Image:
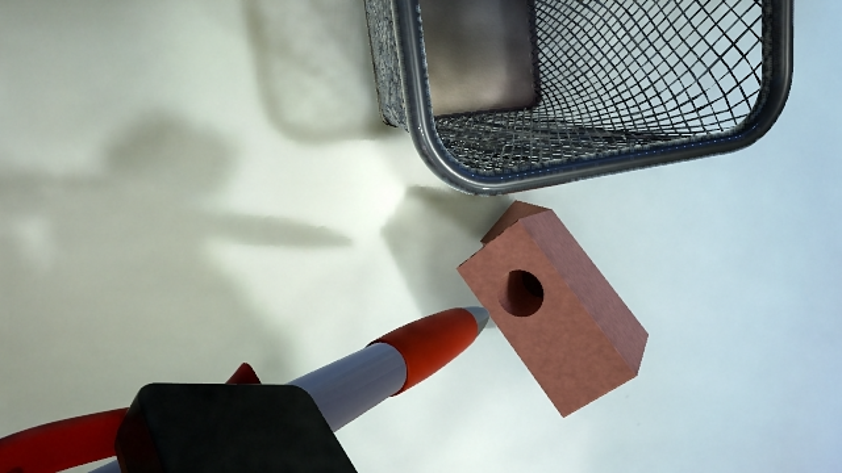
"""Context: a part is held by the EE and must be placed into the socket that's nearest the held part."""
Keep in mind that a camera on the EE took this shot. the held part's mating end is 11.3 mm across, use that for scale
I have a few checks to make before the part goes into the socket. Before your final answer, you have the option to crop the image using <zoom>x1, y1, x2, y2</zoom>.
<zoom>410, 230, 560, 380</zoom>
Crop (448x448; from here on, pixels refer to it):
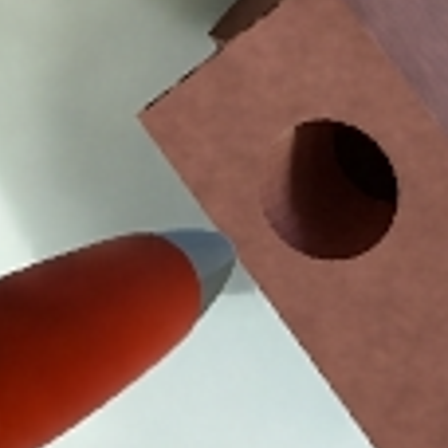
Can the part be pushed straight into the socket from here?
Not yet. Tilt the part's tail end 3 degrees toward the bottom of the picture, pivoting on its leading end. Move the part 3.5 mm to the right and 1.3 mm toward the top of the picture. Then guide it straight in.
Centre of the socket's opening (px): (326, 190)
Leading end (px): (215, 253)
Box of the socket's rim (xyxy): [258, 119, 398, 260]
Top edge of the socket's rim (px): (328, 119)
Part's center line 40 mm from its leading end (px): (25, 356)
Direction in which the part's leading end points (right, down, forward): [0.43, -0.06, 0.90]
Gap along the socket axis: 24.5 mm
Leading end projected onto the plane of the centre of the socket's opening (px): (294, 199)
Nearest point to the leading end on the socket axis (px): (252, 244)
